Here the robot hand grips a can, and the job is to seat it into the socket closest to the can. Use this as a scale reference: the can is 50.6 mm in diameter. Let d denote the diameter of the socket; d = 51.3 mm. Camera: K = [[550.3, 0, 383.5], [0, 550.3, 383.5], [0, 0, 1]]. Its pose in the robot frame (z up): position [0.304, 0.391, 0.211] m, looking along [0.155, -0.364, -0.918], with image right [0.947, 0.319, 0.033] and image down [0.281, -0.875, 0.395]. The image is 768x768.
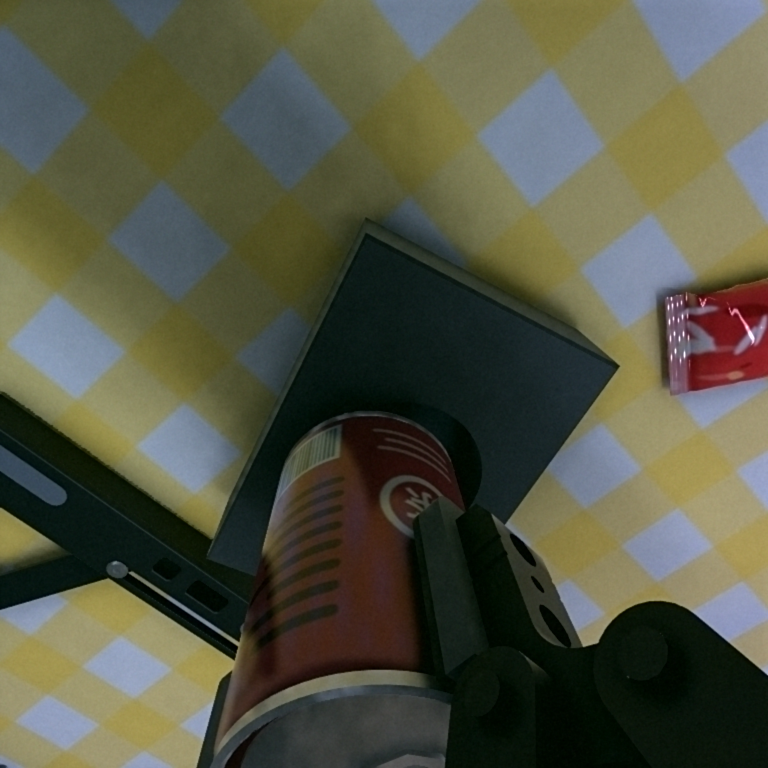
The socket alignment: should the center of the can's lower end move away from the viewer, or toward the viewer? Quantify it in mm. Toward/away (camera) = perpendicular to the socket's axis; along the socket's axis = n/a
away, 5 mm

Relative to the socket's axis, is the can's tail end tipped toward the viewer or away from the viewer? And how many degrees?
0°

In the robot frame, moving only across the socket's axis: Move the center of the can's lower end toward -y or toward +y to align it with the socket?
-y

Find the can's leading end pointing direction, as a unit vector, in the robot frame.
[0.00, -0.01, -1.00]

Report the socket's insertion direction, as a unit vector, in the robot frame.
[0.00, 0.00, -1.00]

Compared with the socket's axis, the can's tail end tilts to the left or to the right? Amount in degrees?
0°

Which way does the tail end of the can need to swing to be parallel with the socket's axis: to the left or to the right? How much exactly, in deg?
0°

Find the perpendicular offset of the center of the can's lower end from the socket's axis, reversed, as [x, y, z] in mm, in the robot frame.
[11.4, -1.1, 0.0]
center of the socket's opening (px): (401, 475)
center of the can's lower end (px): (368, 486)
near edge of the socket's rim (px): (397, 402)
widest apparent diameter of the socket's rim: 163 px
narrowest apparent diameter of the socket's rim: 138 px
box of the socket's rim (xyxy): [319, 402, 481, 541]
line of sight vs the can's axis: 33°
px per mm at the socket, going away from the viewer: 2.7
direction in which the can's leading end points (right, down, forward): [-0.04, -0.39, 0.92]
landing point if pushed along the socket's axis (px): (368, 463)
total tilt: 1°
